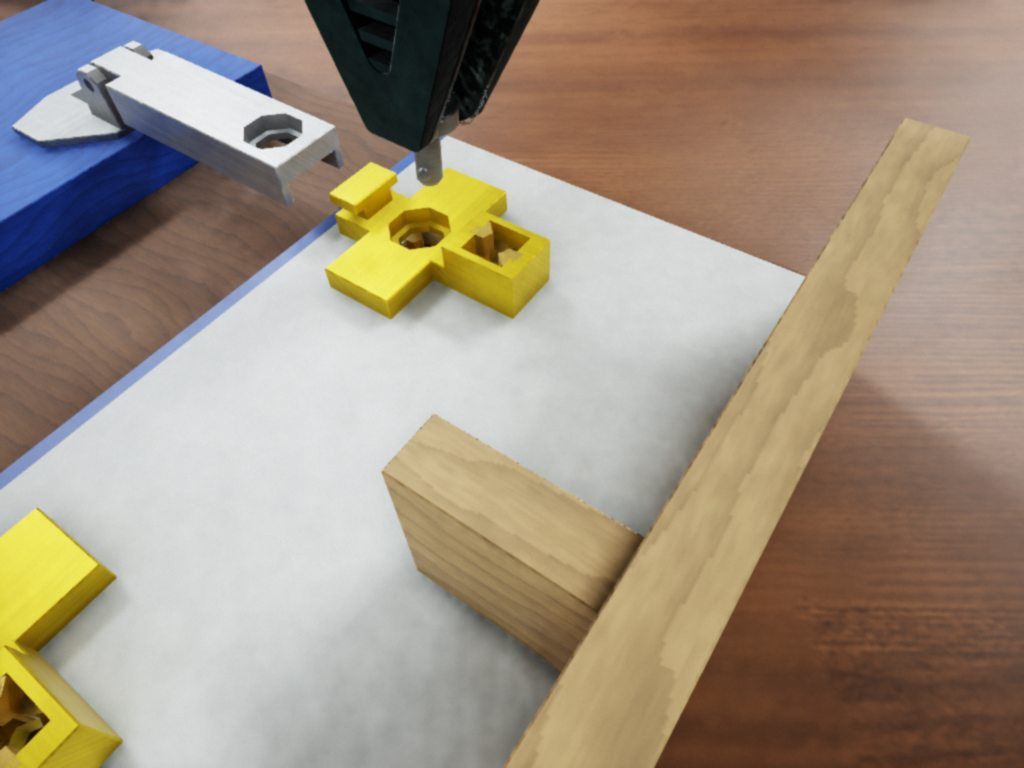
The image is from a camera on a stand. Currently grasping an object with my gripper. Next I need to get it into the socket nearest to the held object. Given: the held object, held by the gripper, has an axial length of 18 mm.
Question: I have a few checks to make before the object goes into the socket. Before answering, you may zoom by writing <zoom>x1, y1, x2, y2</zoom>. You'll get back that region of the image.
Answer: <zoom>320, 120, 480, 280</zoom>
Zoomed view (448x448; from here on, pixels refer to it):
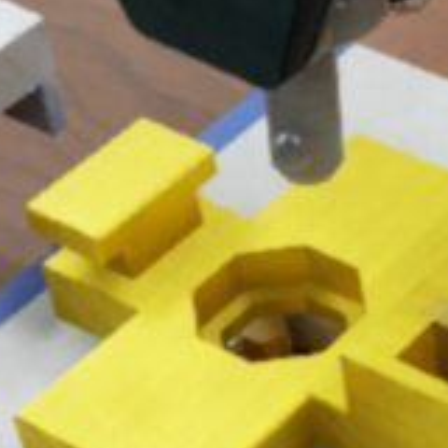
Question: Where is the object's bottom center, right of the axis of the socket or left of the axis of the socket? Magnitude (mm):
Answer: 4.3 mm right
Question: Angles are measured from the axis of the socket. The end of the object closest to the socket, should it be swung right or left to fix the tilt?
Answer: It should be swung right.
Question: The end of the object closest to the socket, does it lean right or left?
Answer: It leans left.
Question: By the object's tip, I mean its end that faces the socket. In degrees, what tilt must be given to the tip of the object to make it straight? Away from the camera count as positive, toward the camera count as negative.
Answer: +4°
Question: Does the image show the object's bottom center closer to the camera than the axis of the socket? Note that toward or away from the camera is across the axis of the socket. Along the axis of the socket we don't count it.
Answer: Yes
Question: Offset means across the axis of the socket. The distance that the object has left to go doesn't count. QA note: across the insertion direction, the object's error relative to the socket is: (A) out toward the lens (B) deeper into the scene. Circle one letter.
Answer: A
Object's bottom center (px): [309, 174]
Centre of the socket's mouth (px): [278, 302]
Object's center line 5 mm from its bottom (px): [304, 118]
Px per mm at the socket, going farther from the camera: 7.3
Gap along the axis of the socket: 15.7 mm
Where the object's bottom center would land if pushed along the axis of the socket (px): [331, 322]
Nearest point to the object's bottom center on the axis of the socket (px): [252, 154]
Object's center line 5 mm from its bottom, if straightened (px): [301, 121]
